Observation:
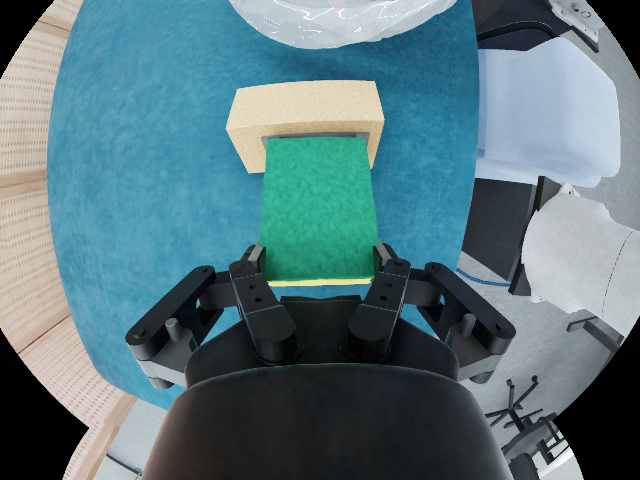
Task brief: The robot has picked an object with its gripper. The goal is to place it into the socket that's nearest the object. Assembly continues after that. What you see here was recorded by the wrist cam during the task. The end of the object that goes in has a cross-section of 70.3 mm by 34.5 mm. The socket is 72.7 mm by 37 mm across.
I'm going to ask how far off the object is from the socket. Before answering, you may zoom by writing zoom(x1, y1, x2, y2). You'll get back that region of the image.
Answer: zoom(170, 80, 420, 330)
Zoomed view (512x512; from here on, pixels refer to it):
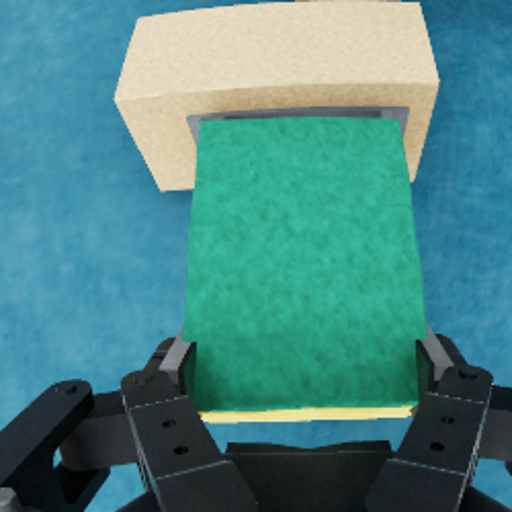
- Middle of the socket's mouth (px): (299, 142)
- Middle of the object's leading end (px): (299, 143)
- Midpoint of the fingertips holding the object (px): (305, 351)
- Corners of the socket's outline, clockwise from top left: (197, 117), (397, 110), (387, 167), (216, 173)
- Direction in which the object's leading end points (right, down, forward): [-0.02, -0.95, 0.31]
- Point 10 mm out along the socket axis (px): (299, 162)
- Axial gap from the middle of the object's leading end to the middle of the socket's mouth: 6.5 mm
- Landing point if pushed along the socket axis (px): (299, 130)
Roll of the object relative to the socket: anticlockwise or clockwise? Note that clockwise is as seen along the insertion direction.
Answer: Clockwise
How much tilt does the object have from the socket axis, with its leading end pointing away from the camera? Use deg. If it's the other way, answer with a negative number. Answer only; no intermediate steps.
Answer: 0
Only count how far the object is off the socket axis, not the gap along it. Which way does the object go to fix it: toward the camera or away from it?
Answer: Away from the camera, 7.4 mm.
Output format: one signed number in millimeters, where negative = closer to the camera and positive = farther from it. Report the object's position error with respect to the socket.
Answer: -7.4
